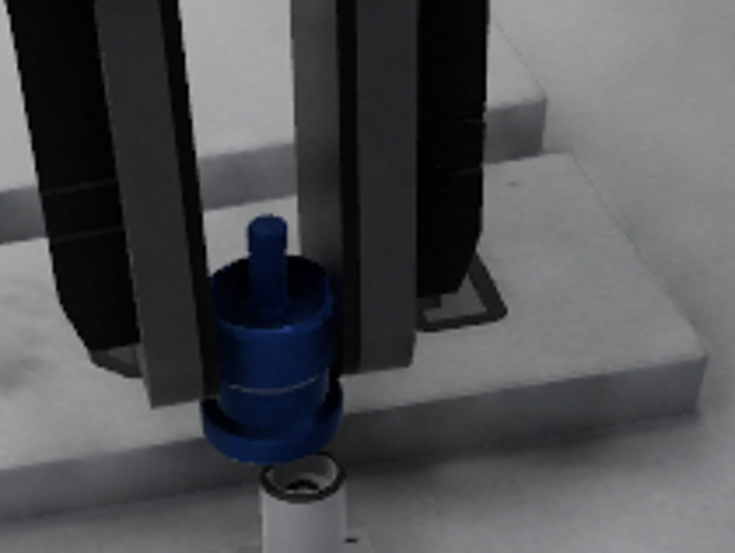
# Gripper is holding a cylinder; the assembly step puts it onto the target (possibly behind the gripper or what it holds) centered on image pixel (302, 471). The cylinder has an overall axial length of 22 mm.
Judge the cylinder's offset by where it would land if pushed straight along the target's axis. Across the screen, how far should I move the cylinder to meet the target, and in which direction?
3 mm to the right
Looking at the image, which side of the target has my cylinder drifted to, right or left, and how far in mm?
Left, 3 mm
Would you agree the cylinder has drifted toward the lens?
No
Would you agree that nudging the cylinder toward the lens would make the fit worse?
No
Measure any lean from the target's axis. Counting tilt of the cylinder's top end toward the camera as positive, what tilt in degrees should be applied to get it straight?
-4°
